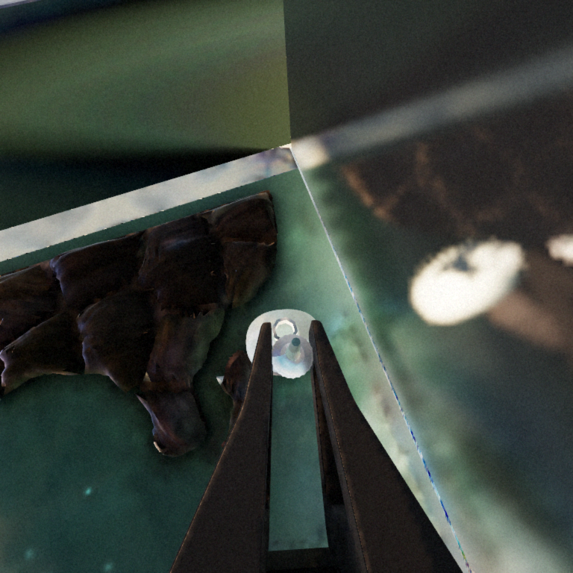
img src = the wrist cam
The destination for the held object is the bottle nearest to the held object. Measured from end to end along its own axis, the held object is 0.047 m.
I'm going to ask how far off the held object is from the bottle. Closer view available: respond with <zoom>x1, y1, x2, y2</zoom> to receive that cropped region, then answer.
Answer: <zoom>230, 290, 390, 450</zoom>
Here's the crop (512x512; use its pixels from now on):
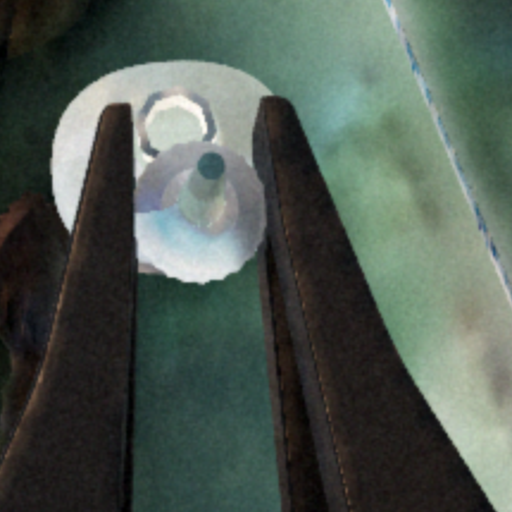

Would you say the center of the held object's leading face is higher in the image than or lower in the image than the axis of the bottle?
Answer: lower

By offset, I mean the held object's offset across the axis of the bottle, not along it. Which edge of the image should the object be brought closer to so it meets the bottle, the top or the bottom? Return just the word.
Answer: top

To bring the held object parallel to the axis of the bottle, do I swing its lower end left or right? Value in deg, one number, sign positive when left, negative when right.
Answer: 0

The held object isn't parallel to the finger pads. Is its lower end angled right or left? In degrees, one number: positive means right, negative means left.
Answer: 1
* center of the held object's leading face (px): (197, 216)
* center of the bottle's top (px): (175, 126)
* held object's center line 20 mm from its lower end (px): (201, 199)
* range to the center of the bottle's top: 14.3 cm
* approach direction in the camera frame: [-0.01, 0.32, 0.95]
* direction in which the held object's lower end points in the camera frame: [-0.01, 0.32, 0.95]

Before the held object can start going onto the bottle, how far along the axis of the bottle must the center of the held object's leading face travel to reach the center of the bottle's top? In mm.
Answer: Hard to tell from nearly end-on: about 11 to 26 mm. A look from the side would settle it.
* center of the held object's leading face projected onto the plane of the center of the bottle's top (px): (193, 227)
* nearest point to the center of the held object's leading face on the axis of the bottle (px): (176, 100)
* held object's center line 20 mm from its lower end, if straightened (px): (202, 199)
